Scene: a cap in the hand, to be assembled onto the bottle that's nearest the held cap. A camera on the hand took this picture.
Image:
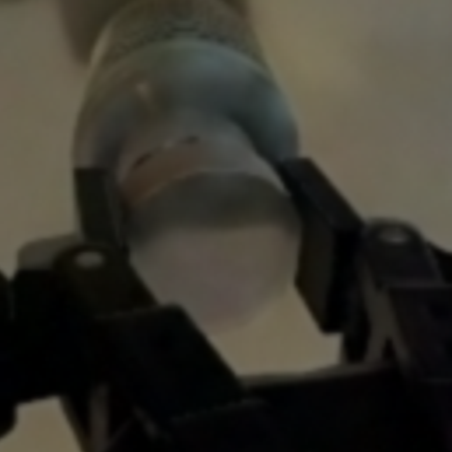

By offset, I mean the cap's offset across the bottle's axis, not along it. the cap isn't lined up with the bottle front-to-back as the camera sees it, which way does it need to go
forward, toward the camera
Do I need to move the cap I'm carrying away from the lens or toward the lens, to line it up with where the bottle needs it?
I need to move it toward the lens.
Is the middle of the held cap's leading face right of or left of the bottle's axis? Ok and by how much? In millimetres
Right, 0.8 mm
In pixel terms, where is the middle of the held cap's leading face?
[196, 226]
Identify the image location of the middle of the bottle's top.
[190, 204]
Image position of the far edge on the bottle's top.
[196, 265]
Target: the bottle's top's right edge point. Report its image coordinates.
[262, 195]
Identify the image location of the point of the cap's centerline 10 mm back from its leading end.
[206, 251]
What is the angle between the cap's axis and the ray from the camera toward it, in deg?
33 degrees
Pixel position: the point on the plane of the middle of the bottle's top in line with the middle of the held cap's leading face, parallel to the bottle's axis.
[195, 210]
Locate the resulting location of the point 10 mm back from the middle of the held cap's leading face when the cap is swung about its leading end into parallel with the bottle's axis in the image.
[199, 251]
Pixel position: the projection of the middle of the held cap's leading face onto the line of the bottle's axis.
[192, 220]
